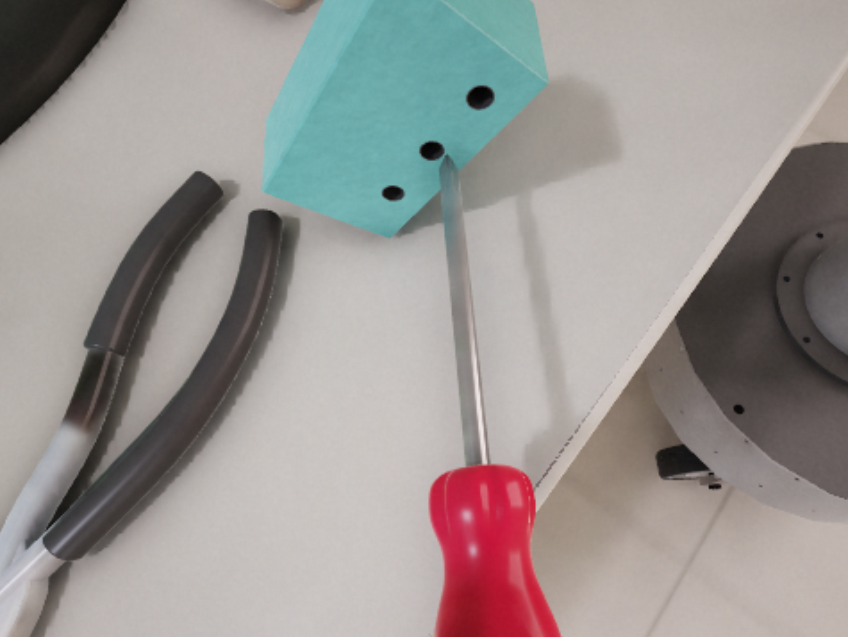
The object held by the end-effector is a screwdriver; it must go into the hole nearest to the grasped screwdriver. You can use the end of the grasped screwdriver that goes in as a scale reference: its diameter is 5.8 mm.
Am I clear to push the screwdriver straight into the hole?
No. Shift the screwdriver 4 mm left. Then guide it straight in.
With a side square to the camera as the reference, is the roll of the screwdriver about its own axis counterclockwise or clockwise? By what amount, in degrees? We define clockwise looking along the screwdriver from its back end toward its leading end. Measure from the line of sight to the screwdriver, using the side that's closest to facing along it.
Unclear from this view: somewhere between 16° counterclockwise and 44° counterclockwise. A closer look or another angle would help.
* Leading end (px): [447, 156]
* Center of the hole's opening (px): [431, 151]
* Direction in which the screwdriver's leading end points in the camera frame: [-0.09, -0.93, 0.35]
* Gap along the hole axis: 2 mm
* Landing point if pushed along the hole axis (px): [446, 149]
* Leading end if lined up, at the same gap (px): [432, 157]
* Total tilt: 1°
